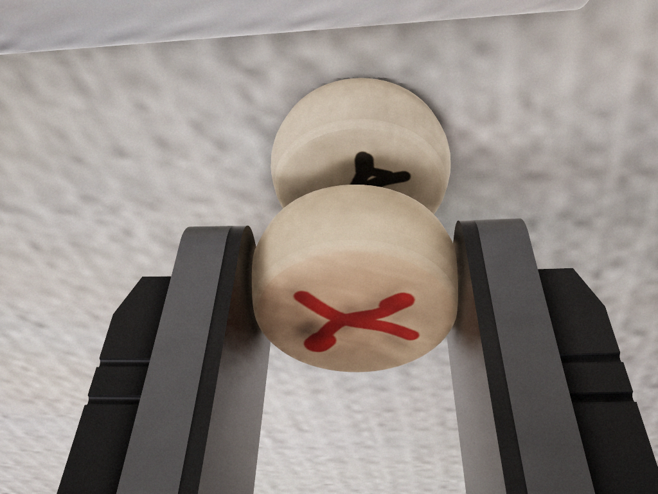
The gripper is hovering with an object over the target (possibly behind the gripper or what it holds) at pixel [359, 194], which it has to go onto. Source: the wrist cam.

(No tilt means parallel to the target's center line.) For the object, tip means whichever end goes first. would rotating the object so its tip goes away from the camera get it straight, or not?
no
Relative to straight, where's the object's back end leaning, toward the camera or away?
It's leaning toward the camera.
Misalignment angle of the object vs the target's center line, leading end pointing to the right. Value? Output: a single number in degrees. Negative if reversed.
-1
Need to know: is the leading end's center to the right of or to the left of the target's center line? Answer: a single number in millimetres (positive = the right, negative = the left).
-0.4
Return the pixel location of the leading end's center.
(355, 250)
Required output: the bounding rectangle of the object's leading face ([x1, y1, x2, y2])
[261, 178, 449, 308]
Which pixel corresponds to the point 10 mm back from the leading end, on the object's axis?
(354, 312)
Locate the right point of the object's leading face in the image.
(449, 251)
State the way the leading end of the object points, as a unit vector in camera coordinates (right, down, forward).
[0.03, -0.72, 0.70]
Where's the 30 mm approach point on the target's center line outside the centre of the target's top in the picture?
(356, 394)
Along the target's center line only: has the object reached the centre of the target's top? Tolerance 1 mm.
no
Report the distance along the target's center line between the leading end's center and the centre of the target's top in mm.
9.9 mm
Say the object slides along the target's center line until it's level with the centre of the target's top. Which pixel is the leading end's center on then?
(356, 195)
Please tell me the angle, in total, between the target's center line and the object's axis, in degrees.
4 degrees
